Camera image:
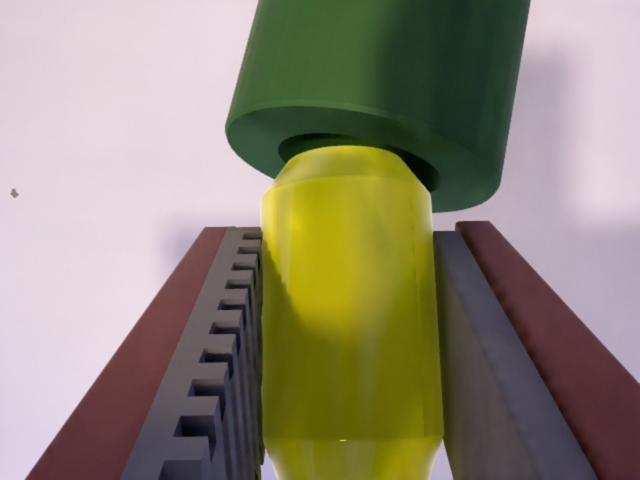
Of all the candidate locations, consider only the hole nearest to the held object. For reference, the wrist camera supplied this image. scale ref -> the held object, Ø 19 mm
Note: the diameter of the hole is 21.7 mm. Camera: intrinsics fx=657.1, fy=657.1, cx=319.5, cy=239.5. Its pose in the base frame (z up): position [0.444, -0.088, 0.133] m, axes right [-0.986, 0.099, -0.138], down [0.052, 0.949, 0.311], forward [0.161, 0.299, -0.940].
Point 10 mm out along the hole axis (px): (343,241)
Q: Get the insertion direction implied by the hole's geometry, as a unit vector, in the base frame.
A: [-0.23, -0.82, -0.53]
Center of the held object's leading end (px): (343,165)
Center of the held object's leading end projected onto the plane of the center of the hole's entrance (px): (350,132)
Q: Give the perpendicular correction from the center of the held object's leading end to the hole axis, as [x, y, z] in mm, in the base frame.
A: [0.4, 6.3, -10.0]
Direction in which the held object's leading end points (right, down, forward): [-0.03, -0.97, 0.23]
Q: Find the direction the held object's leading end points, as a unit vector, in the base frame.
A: [0.01, -0.86, -0.51]
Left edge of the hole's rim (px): (277,151)
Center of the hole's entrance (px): (358,168)
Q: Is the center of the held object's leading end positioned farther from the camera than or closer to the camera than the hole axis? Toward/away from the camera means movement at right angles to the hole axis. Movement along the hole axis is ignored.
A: Closer
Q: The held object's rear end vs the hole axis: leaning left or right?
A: Right
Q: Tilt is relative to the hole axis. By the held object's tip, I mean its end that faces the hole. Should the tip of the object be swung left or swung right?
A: It should be swung right.
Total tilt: 13.8 degrees
